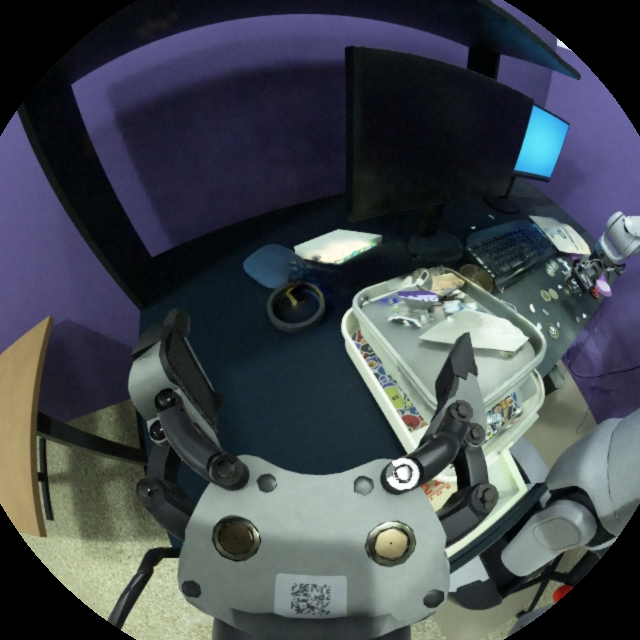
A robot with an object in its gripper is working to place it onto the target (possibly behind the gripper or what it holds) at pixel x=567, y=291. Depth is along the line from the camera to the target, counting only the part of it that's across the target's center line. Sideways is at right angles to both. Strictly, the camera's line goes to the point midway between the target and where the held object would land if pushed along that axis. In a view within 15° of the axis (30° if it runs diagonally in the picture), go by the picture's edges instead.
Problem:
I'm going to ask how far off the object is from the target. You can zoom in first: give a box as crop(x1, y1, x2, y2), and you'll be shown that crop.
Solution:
crop(520, 240, 620, 340)
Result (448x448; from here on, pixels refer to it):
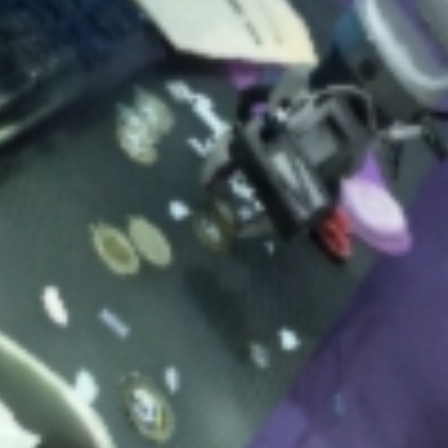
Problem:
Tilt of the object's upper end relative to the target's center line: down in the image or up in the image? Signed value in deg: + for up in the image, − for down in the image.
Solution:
-8
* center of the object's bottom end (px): (223,211)
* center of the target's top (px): (213,231)
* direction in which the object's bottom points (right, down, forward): [0.01, 0.43, 0.90]
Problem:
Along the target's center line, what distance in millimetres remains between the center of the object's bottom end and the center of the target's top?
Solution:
Hard to tell from this far: probably 0 to 38 mm. A closer look would help.
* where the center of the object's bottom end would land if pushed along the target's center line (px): (217,218)
